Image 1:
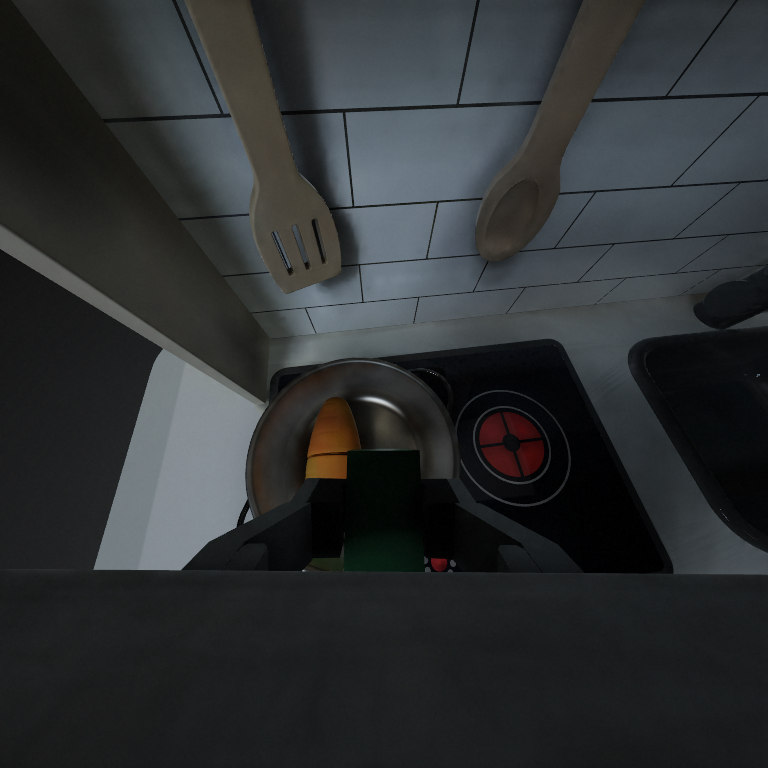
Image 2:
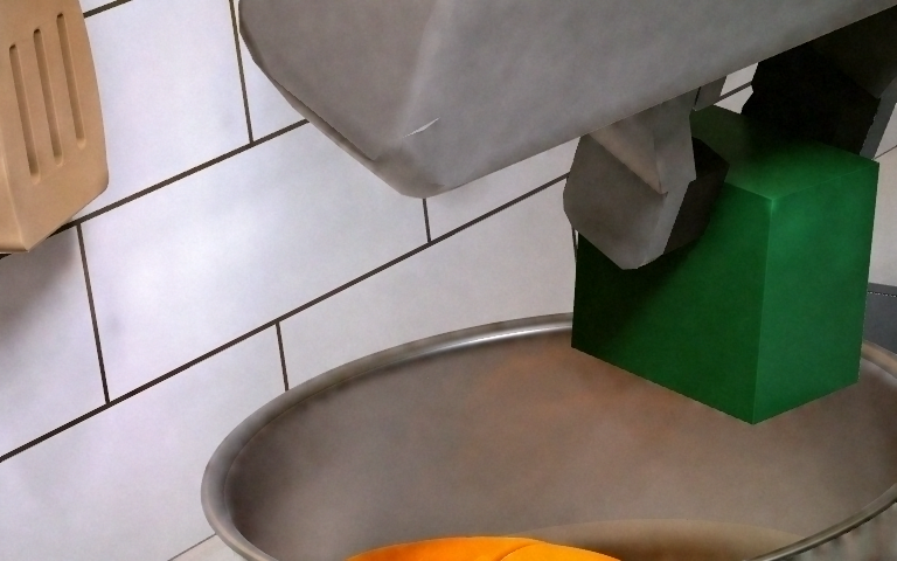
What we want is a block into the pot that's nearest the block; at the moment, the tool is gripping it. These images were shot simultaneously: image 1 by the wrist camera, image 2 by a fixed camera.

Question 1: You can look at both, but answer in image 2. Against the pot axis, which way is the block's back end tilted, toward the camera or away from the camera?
toward
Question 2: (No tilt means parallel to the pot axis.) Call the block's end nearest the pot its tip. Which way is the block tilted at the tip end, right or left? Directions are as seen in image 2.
Left
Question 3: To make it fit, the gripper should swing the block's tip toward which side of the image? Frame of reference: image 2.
Right
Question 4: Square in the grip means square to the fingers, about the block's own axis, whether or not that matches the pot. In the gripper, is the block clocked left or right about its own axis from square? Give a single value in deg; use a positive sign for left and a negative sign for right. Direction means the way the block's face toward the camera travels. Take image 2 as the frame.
-1
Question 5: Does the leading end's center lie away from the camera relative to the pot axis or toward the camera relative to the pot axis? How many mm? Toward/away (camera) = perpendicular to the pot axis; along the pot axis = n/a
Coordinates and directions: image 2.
5 mm toward
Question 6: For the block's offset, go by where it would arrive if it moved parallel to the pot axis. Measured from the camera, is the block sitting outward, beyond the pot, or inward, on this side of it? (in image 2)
Inward
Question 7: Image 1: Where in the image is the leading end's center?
(377, 490)
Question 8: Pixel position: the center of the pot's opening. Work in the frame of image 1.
(354, 449)
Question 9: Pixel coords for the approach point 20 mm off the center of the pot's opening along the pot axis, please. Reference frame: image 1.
(349, 444)
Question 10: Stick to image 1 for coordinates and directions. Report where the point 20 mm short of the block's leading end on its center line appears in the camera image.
(380, 499)
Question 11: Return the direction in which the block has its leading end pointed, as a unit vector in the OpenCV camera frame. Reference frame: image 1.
[-0.09, 0.25, 0.96]
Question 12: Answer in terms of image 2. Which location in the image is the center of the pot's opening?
(569, 439)
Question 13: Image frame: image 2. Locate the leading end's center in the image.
(713, 364)
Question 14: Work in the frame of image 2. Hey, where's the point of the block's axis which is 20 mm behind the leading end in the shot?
(722, 248)
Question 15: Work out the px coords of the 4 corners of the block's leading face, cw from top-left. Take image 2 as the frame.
(570, 347), (676, 308), (858, 382), (753, 425)
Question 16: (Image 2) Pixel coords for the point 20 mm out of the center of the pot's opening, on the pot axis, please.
(556, 324)
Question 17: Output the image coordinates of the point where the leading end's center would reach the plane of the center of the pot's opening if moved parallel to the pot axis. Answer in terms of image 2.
(720, 436)
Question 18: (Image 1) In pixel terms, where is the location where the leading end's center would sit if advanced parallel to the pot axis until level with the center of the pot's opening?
(378, 489)
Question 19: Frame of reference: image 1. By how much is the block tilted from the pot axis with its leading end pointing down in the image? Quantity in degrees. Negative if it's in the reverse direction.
-8
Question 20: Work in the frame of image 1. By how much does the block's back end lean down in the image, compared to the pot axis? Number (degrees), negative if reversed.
8
